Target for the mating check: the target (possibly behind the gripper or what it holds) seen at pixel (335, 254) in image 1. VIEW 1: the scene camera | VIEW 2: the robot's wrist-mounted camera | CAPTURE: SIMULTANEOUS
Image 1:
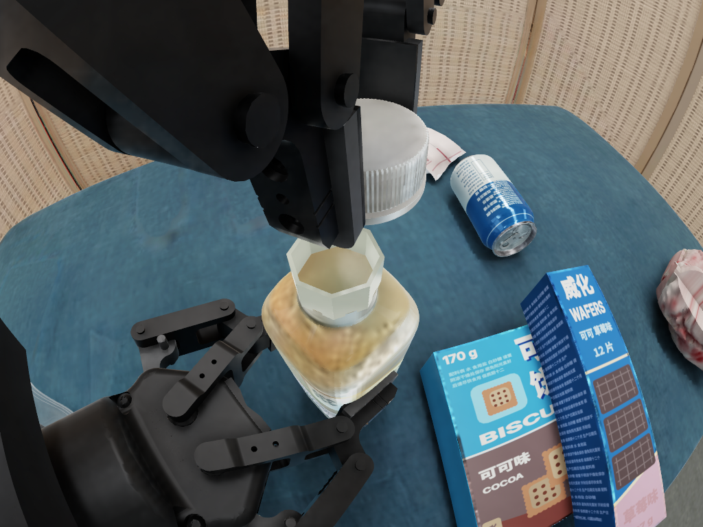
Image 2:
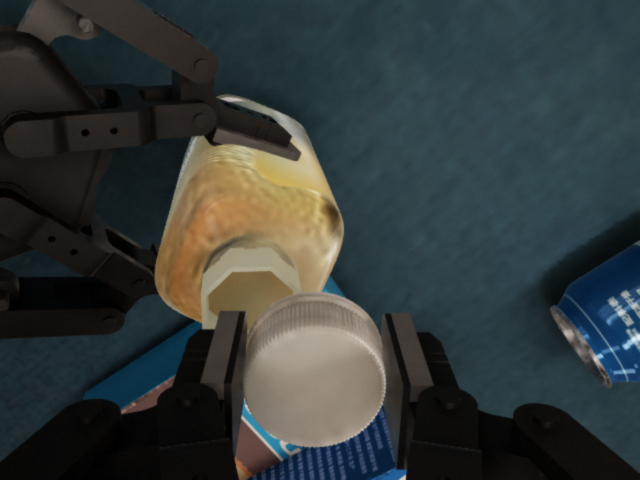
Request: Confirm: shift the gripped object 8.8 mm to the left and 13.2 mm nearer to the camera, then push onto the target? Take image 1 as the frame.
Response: No. Swing the gripped object's back end 3 degrees to the right and 4 degrees further from the camera, pivoting on its leading end. Then make that move, and push it straight on.
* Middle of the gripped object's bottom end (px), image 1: (363, 177)
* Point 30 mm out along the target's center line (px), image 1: (330, 179)
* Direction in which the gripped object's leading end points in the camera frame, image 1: [0.06, 0.52, 0.85]
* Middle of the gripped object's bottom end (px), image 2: (313, 353)
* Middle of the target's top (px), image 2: (252, 312)
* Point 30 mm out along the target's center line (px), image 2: (256, 368)
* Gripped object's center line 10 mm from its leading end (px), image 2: (314, 373)
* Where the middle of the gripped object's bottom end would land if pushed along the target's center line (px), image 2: (306, 317)
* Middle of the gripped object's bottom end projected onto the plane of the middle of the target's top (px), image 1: (361, 223)
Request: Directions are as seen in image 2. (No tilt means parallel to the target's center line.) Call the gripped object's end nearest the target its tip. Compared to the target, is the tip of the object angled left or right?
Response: Right.
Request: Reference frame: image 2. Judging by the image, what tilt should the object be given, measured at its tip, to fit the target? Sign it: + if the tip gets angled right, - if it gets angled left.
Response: -5°
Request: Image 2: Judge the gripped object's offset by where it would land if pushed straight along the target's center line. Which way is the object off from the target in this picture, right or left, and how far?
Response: Right, 15.3 mm
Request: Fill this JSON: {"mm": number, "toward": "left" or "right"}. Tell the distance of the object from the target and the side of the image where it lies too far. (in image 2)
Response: {"mm": 15.3, "toward": "right"}
